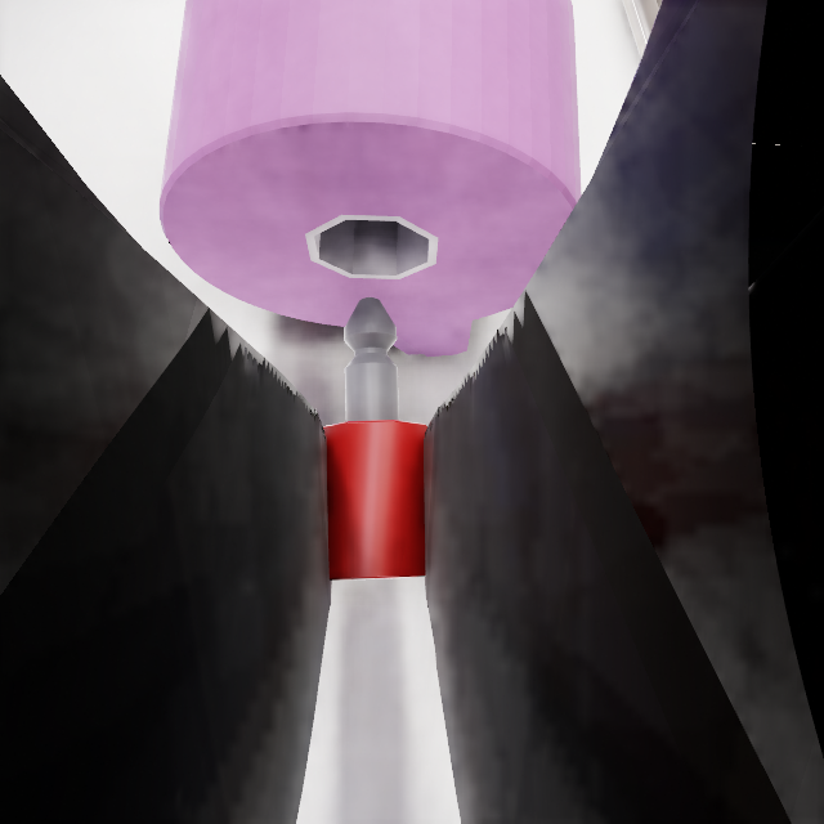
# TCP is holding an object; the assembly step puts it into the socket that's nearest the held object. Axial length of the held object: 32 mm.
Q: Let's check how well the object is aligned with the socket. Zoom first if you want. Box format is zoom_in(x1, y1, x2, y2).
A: zoom_in(110, 170, 600, 660)
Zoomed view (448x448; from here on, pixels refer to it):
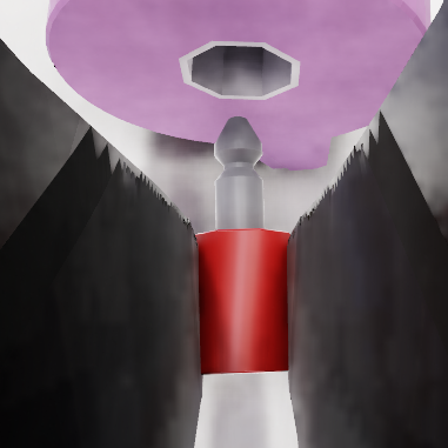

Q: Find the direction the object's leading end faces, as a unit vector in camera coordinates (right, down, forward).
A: [-0.03, -0.98, 0.18]

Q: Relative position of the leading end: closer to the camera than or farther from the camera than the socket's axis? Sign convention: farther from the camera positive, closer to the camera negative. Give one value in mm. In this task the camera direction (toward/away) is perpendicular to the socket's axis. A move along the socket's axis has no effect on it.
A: 3.8

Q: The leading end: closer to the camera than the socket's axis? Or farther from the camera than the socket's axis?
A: Farther

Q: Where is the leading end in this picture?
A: [237, 118]

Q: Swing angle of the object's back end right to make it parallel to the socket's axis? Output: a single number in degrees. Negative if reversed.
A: -4

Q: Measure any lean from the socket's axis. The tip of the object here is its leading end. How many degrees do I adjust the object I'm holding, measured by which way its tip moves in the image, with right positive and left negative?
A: 4°

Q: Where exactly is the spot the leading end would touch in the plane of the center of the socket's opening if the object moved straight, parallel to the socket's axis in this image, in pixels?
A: [238, 87]

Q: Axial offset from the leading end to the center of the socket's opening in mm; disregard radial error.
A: 4.3 mm

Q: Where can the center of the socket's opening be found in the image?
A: [240, 72]

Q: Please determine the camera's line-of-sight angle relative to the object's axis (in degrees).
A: 72

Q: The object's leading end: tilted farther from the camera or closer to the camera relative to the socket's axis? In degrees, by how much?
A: 7 degrees closer

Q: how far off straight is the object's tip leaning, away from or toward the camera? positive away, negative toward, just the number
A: -7°

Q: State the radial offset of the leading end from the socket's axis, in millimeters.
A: 3.8
